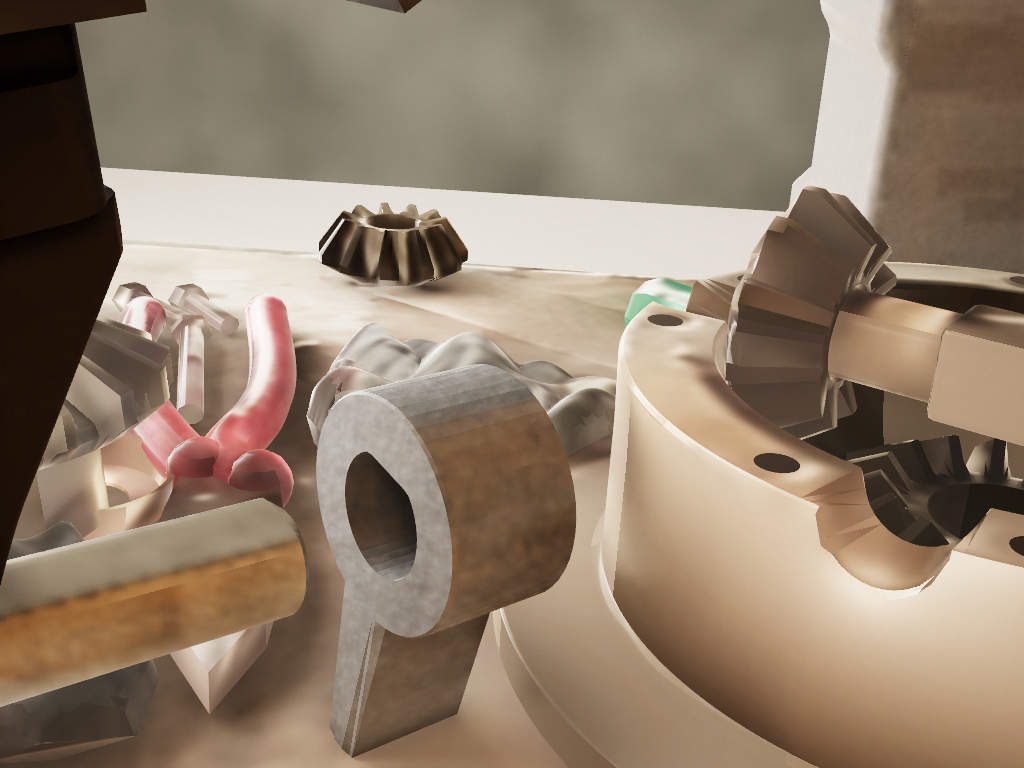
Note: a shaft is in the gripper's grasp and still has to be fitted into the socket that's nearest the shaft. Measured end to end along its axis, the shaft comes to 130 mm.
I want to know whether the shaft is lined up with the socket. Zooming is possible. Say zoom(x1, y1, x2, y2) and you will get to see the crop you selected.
zoom(0, 208, 560, 768)
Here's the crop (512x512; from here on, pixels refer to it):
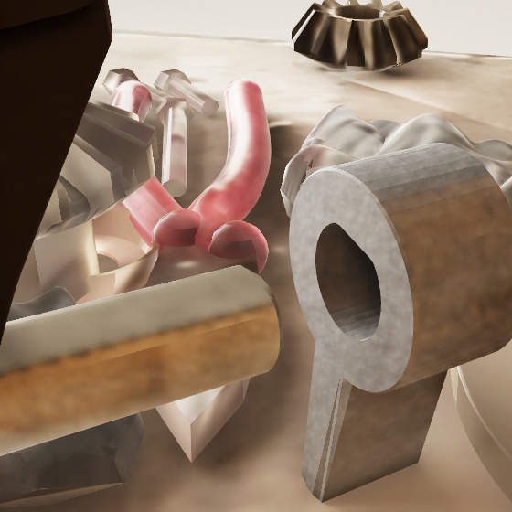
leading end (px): [257, 317]
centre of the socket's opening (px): [347, 281]
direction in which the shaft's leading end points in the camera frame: [0.76, -0.16, 0.63]
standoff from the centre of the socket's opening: 19 mm
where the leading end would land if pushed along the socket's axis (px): [344, 290]
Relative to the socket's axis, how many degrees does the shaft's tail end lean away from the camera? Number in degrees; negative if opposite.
-3
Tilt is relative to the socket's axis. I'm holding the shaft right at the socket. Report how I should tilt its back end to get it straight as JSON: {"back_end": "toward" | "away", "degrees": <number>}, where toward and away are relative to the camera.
{"back_end": "away", "degrees": 3}
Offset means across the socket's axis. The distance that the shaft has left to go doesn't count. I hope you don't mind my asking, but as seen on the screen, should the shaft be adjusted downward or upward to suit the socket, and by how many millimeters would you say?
Upward, 1 mm
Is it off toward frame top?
No
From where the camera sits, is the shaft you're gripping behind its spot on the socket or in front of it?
Behind
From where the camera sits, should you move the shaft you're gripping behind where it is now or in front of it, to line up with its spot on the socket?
In front
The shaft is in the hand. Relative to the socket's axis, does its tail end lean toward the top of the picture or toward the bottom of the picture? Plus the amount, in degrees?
up, 1°
